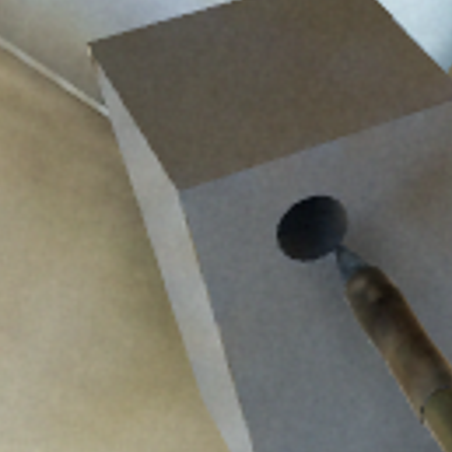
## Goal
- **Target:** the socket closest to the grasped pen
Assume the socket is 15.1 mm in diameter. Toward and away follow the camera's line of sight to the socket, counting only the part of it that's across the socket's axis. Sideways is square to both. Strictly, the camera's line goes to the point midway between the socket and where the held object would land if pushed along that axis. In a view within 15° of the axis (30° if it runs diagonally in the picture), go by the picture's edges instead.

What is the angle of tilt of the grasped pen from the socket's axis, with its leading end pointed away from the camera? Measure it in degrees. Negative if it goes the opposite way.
+0.4
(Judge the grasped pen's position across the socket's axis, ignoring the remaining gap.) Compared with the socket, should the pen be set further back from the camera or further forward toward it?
Further forward
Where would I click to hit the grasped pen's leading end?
(339, 248)
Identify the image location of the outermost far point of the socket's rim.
(330, 253)
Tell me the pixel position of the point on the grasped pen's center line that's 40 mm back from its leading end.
(424, 371)
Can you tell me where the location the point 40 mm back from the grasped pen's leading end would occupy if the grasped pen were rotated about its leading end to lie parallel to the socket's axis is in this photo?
(427, 370)
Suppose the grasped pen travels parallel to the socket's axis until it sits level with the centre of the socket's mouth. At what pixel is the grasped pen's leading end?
(337, 245)
